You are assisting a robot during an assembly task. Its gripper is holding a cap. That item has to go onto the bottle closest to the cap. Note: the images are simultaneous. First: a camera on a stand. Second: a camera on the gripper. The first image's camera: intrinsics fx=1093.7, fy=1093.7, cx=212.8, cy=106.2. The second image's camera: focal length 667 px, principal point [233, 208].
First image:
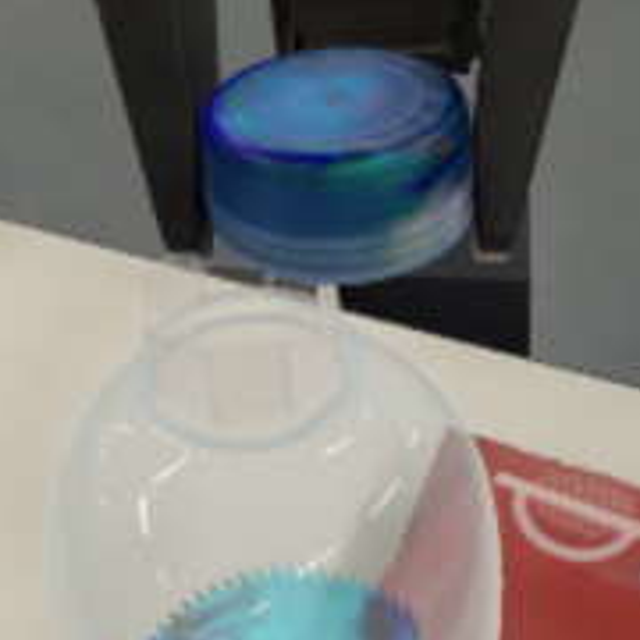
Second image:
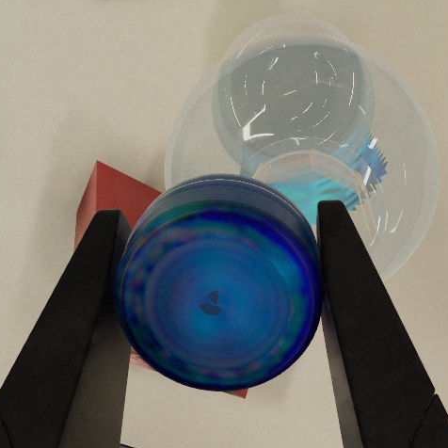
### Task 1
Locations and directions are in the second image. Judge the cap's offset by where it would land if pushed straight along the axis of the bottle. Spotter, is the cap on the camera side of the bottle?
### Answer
No
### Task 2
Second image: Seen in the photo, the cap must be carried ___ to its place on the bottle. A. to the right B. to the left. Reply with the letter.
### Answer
A
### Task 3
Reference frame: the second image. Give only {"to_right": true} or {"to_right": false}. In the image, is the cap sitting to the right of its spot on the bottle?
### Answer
{"to_right": false}
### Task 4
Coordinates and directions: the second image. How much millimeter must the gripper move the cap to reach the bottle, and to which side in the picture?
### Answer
14.5 mm to the right
